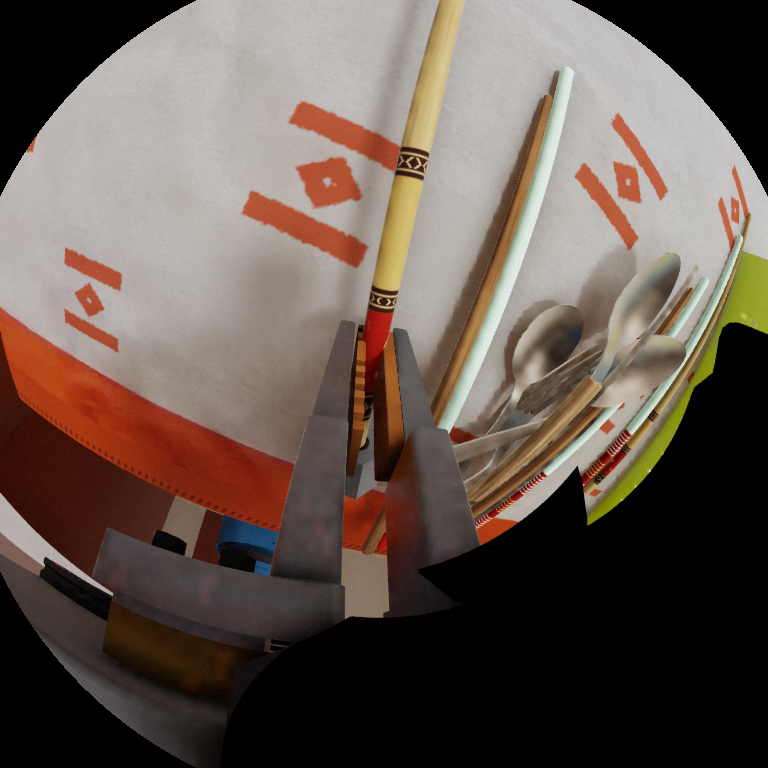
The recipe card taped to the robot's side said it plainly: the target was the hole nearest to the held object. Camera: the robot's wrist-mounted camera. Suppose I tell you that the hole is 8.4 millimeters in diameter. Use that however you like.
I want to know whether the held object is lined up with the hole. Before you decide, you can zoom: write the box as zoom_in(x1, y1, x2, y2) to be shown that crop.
zoom_in(300, 390, 400, 490)
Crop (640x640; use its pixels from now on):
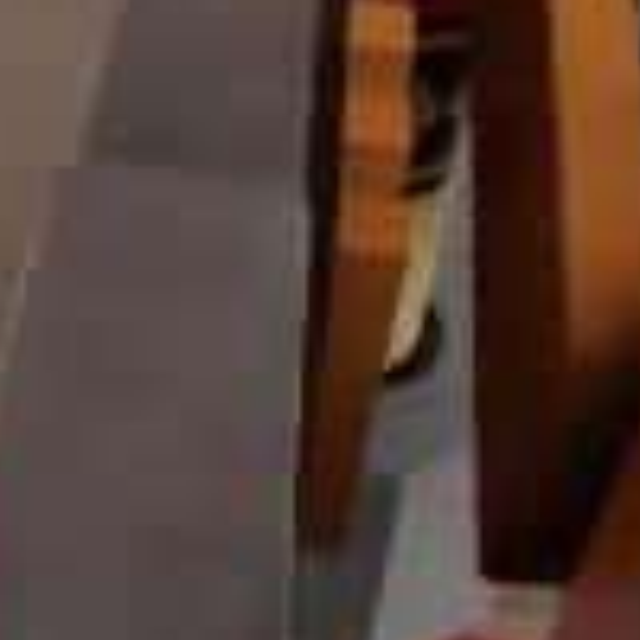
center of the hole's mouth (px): (365, 329)
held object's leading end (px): (351, 334)
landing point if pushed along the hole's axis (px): (346, 365)
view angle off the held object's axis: 44°
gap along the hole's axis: 2.5 mm

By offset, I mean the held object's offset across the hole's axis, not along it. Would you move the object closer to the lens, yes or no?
No

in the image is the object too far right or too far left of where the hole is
too far left

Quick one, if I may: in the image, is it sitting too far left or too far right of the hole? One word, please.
left
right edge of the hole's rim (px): (444, 342)
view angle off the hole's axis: 43°
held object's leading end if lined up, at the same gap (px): (371, 297)
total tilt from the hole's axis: 1°
